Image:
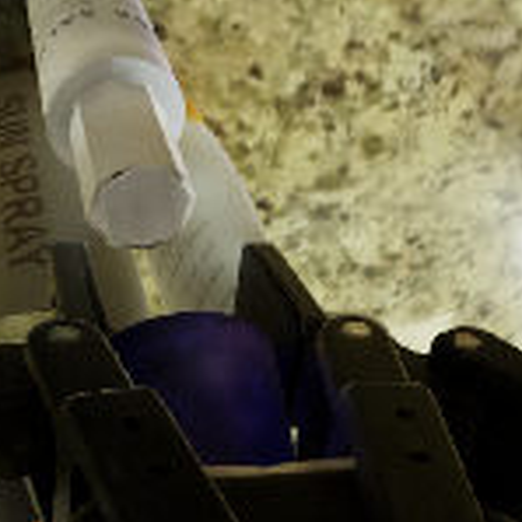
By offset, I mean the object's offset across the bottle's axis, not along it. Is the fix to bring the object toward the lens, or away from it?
Toward the lens, 10 mm.

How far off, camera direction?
10 mm too far from the camera.

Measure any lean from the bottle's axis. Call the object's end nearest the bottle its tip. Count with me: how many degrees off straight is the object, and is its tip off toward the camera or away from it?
4 degrees, toward the camera.

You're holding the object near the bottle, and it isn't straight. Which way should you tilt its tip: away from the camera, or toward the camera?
away

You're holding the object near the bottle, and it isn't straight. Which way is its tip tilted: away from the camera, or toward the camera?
toward

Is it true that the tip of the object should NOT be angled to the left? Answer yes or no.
no
